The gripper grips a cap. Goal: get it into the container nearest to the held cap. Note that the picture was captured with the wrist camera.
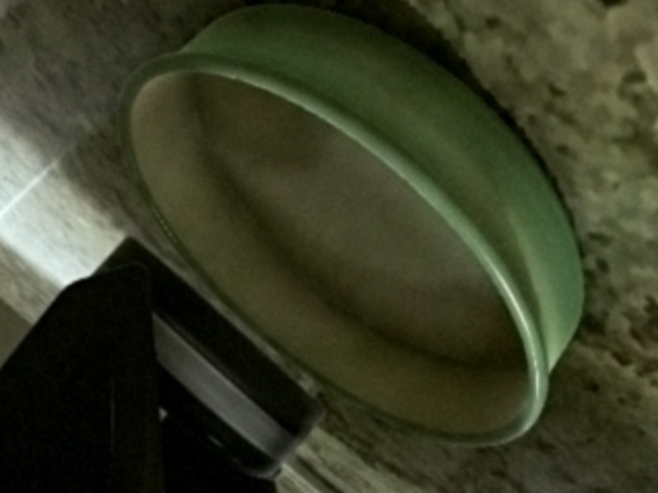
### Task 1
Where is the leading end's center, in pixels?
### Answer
(228, 323)
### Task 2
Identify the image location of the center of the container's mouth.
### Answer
(308, 277)
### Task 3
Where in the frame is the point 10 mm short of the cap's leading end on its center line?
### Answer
(184, 372)
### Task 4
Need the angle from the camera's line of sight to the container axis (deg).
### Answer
67 deg
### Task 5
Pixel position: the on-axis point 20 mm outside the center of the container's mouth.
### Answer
(215, 382)
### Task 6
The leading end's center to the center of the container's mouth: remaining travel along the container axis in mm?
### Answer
8.9 mm
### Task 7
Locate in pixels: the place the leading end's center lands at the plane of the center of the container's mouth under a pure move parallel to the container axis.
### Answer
(265, 282)
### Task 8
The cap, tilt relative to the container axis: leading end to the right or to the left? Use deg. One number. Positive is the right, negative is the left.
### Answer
0
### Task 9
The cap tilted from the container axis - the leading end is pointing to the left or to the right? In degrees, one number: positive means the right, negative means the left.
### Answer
0
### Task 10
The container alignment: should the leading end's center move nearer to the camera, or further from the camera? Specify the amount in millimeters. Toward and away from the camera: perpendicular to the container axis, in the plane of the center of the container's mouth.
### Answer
nearer, 12.6 mm
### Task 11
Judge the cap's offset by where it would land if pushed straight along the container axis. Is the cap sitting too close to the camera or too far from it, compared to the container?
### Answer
Too far
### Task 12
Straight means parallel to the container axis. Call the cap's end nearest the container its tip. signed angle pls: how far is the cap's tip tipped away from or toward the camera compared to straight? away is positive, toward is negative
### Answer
-16°
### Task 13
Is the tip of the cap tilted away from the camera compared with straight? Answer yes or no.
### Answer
no
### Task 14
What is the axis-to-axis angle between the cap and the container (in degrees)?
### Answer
16 deg
